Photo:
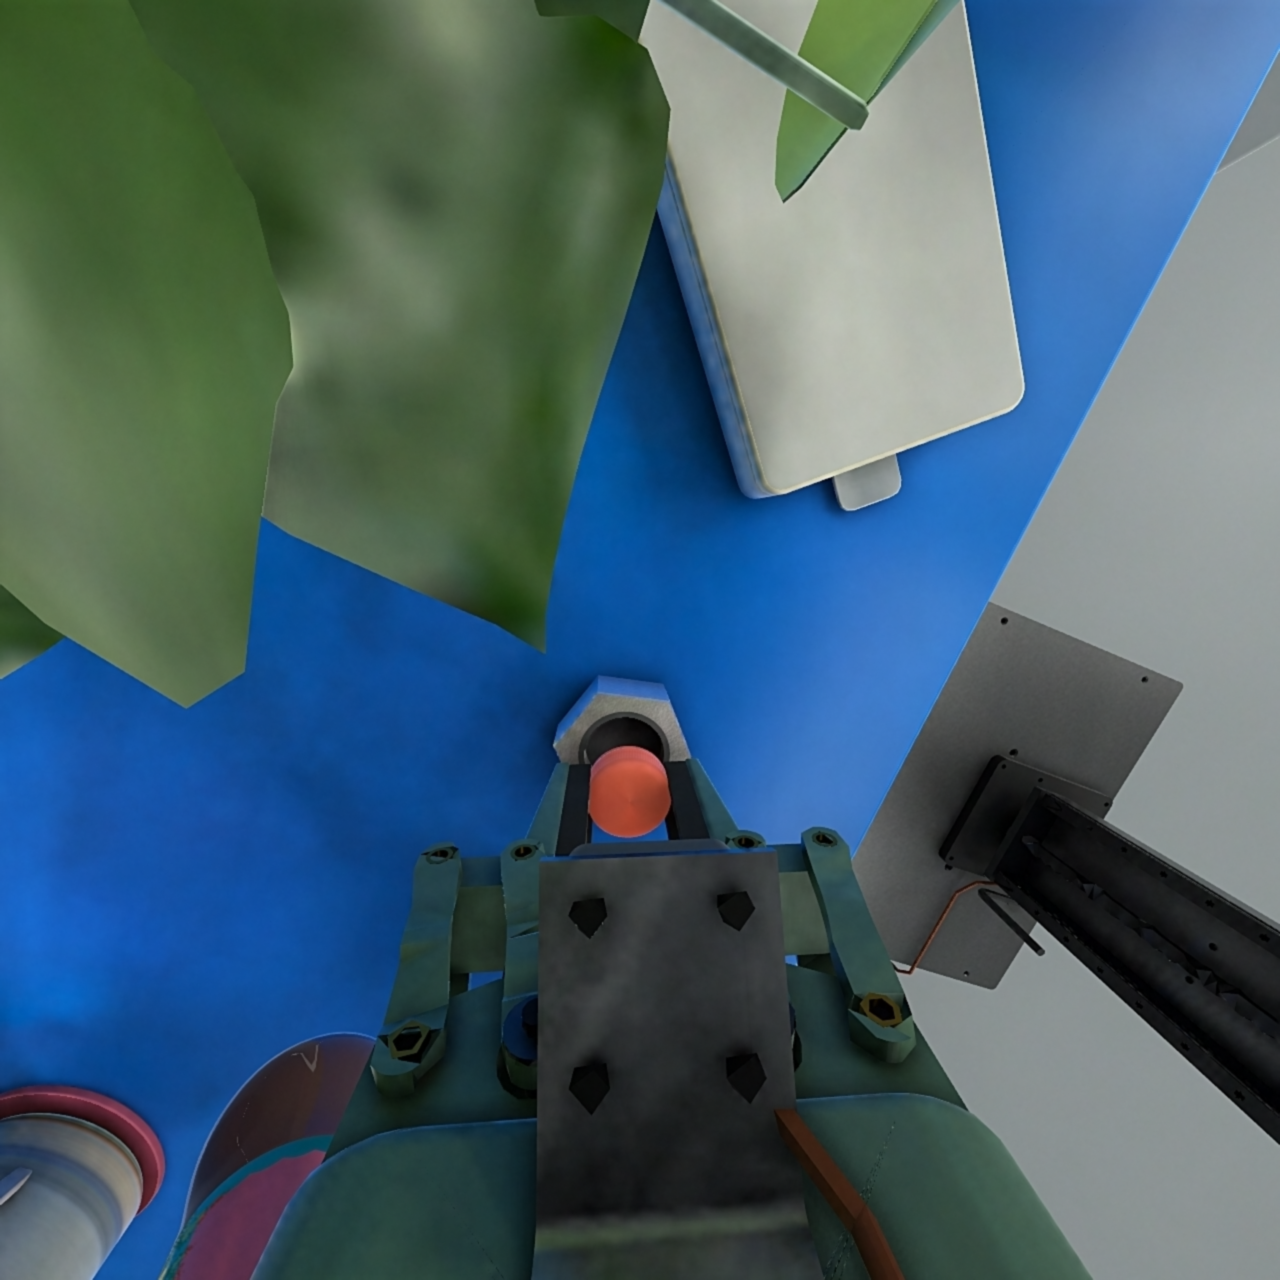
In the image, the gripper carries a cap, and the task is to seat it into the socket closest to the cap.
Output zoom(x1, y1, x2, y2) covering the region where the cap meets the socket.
zoom(550, 690, 700, 840)
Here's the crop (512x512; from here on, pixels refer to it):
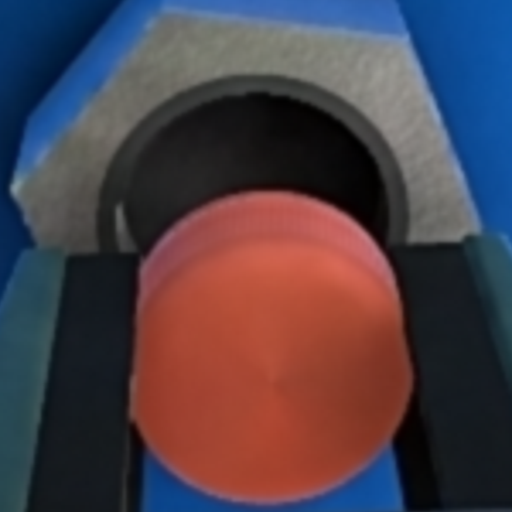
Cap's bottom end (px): (263, 309)
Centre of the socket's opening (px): (253, 221)
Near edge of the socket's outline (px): (243, 93)
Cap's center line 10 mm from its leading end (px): (269, 357)
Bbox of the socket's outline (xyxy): [117, 94, 388, 345]
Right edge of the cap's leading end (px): (395, 296)
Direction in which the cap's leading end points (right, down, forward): [-0.08, -0.20, 0.98]
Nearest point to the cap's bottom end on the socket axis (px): (257, 269)
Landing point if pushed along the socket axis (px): (259, 259)
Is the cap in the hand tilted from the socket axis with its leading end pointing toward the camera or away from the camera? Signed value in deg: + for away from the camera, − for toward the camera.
+0.9
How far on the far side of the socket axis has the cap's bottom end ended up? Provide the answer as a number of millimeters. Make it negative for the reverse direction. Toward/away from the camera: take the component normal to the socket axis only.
+4.5
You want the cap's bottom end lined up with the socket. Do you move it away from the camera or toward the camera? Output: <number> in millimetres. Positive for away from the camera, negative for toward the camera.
-4.5
